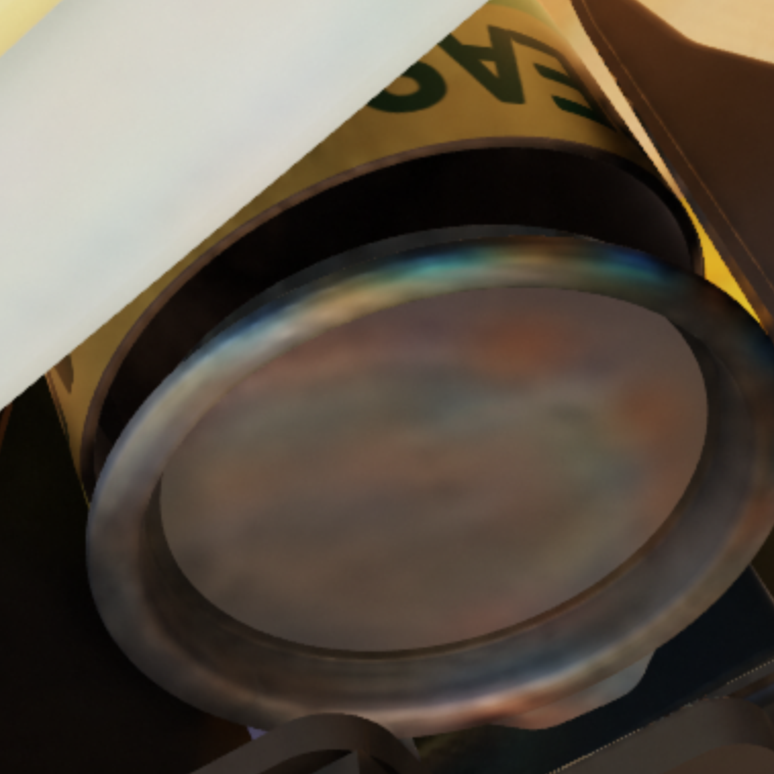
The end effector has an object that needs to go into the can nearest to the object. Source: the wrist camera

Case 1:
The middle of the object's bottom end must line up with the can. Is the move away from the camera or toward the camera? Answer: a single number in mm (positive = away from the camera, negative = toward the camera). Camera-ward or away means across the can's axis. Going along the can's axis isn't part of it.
-1.6

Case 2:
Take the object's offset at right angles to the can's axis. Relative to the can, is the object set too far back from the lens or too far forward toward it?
Too far back from the lens, 1.6 mm.

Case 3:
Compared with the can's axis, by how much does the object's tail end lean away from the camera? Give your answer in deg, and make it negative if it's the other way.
-8

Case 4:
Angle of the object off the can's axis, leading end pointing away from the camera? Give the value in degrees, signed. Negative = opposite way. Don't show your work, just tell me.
8

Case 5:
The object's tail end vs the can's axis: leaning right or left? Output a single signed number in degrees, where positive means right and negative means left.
-7

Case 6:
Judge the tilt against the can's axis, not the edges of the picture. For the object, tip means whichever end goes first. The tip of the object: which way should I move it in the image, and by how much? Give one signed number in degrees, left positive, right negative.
7°

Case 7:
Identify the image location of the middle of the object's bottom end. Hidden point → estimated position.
(438, 465)

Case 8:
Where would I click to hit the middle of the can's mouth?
(411, 400)

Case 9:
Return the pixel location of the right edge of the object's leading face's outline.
(724, 355)

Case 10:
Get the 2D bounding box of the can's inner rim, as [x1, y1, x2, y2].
[95, 151, 694, 595]

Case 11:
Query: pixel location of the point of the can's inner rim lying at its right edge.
(693, 260)

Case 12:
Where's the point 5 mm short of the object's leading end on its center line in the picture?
(450, 503)

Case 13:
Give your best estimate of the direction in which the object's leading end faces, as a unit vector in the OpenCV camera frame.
[-0.24, -0.71, 0.67]

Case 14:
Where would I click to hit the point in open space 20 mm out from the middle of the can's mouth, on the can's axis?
(490, 558)

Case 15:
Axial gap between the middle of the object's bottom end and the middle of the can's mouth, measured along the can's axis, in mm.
7.3 mm

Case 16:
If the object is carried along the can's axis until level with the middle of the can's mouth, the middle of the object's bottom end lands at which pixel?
(411, 410)

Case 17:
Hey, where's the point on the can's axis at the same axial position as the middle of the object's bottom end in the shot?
(438, 455)
